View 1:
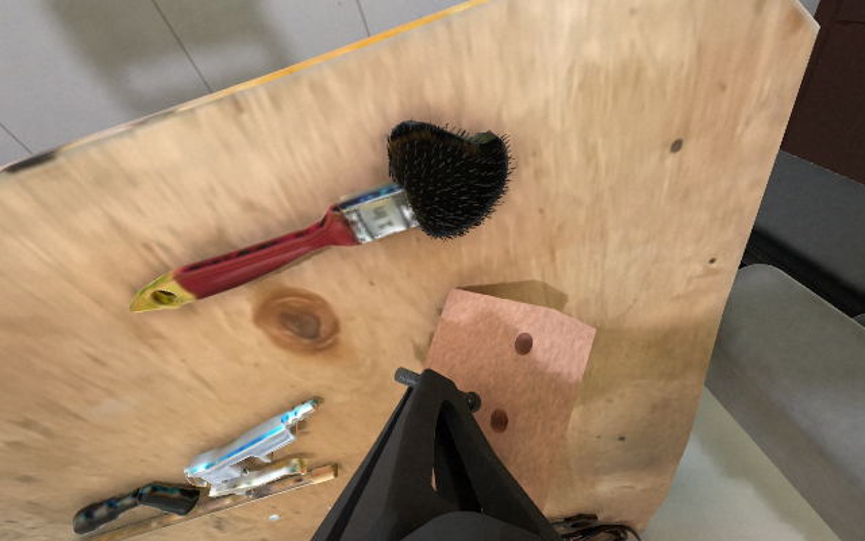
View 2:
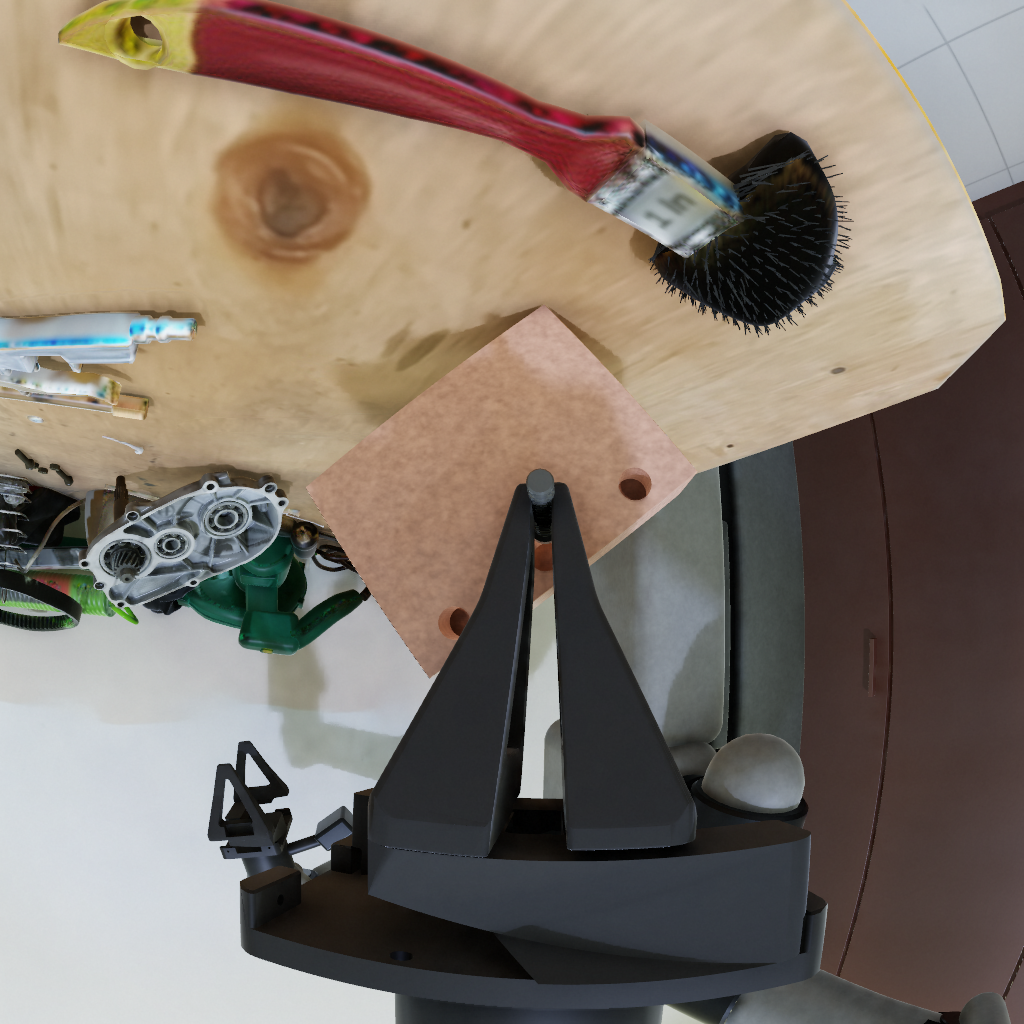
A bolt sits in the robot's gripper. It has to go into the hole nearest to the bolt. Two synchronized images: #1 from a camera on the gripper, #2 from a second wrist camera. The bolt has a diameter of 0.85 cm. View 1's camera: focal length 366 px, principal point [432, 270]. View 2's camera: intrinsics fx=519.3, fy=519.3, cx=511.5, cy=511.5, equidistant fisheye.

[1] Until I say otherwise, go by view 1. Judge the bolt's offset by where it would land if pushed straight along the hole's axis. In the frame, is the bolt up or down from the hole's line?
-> It's up from the line in the frame.
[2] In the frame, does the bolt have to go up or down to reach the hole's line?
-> It has to go down in the frame.
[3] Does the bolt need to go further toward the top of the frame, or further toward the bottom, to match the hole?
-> Further toward the bottom
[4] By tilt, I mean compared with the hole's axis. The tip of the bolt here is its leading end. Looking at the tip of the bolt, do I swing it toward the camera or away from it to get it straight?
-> Away
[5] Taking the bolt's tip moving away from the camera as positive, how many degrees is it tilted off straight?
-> -2°
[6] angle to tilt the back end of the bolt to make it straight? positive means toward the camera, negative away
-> +2°
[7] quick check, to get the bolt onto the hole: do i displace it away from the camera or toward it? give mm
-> toward the camera, 2.7 mm
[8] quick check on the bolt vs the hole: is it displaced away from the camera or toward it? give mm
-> away from the camera, 2.7 mm
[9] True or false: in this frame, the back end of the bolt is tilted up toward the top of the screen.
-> True
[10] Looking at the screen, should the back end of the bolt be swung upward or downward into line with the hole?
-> downward
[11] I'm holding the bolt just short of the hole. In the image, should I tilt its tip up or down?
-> Up
